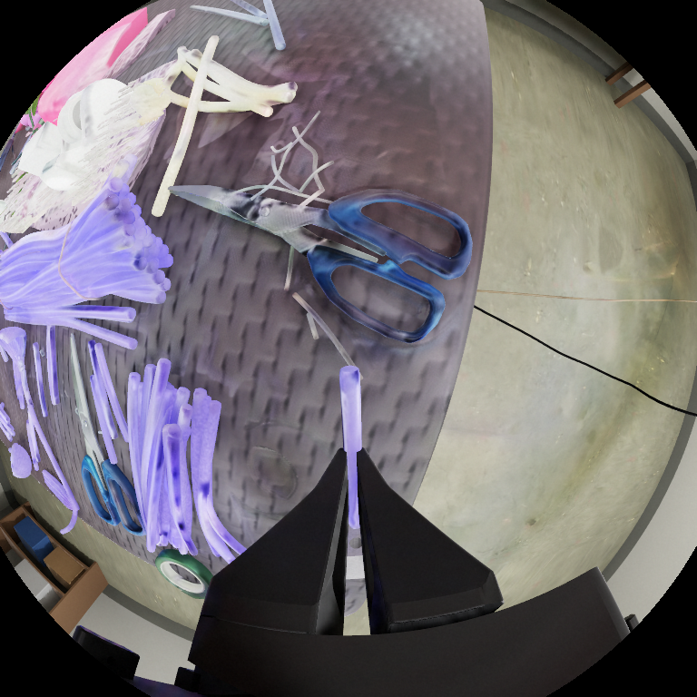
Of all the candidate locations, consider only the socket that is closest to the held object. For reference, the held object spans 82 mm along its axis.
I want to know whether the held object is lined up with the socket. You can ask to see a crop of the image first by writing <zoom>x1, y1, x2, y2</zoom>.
<zoom>290, 470, 410, 590</zoom>
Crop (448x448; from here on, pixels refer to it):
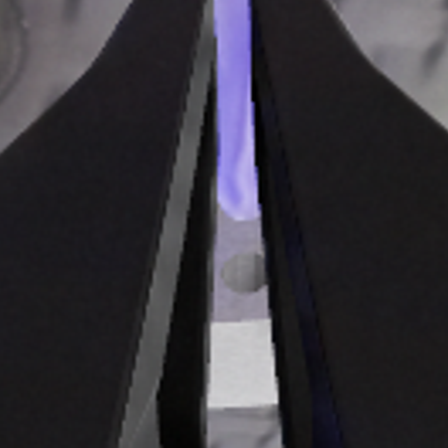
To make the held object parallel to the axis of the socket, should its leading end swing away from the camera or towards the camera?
away
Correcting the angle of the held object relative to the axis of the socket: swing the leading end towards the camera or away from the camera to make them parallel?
away
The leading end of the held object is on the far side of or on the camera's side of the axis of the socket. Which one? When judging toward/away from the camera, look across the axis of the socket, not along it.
camera's side
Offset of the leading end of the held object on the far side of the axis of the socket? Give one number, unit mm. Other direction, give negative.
-6.5
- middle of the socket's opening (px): [247, 272]
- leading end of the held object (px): [244, 206]
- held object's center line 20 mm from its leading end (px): [240, 108]
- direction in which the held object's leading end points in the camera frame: [0.04, 0.96, 0.28]
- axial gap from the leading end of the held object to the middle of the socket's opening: 30.2 mm
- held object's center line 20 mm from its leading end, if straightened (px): [242, 117]
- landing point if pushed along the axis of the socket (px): [246, 307]
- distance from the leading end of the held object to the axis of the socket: 6.5 mm
